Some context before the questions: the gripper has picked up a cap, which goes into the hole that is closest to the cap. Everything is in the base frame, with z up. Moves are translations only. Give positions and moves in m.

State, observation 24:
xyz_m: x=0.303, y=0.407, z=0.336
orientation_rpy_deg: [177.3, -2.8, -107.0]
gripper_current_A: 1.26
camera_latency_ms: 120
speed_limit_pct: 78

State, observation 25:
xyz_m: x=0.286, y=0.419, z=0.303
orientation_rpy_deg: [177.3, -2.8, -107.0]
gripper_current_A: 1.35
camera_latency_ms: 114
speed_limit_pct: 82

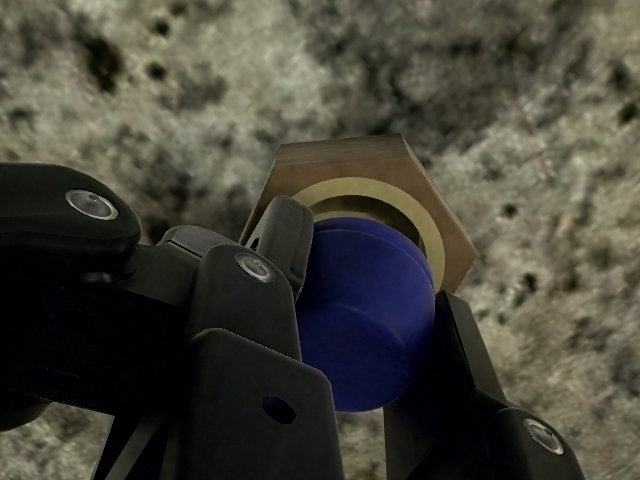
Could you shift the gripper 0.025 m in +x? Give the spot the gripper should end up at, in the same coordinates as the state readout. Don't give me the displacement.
x=0.311, y=0.419, z=0.303
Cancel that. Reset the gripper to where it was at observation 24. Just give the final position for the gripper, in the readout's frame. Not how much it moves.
x=0.303, y=0.407, z=0.336
